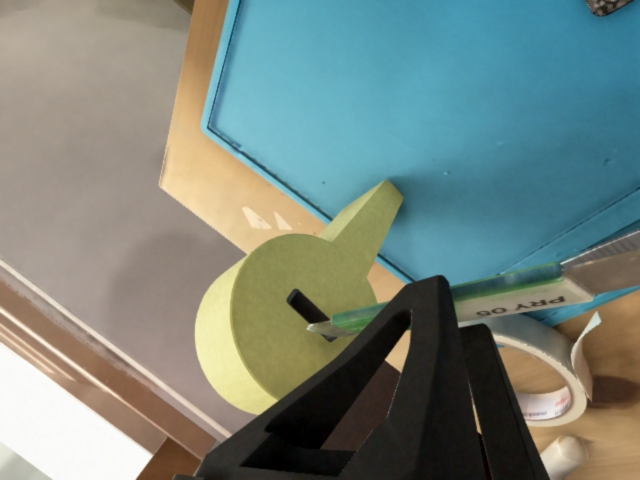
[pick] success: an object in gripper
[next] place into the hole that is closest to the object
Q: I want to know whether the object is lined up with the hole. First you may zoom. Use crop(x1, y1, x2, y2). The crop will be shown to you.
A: crop(280, 270, 420, 410)
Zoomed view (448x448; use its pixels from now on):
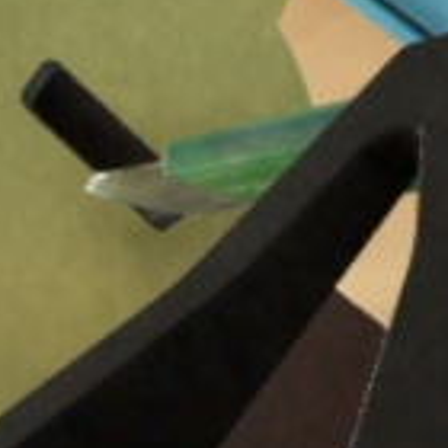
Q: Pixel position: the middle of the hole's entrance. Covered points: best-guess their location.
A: (109, 147)
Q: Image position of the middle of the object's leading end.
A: (120, 201)
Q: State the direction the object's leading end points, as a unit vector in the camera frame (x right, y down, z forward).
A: [-0.66, 0.28, 0.70]
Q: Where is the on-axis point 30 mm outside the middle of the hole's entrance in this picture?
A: (244, 93)
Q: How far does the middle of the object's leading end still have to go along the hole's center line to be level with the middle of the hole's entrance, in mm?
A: 5.6 mm
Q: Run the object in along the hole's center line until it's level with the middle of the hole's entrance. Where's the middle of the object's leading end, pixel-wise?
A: (97, 209)
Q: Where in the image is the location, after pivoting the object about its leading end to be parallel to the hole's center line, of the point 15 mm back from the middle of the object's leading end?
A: (187, 178)
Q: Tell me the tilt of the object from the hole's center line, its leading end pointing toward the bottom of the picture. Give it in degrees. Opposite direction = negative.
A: -5
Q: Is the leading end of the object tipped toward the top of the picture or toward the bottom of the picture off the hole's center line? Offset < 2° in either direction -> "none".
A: Up
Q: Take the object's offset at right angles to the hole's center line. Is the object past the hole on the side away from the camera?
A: No
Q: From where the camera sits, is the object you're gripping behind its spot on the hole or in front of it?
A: In front
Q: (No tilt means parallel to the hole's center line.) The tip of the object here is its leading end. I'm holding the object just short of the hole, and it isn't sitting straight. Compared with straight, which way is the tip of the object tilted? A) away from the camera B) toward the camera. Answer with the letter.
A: B
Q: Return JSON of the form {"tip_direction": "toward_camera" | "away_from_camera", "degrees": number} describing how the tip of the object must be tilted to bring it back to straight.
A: {"tip_direction": "away_from_camera", "degrees": 7}
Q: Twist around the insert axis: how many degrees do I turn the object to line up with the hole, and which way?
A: 30°, clockwise
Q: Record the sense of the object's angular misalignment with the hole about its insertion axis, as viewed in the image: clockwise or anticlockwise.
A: anticlockwise
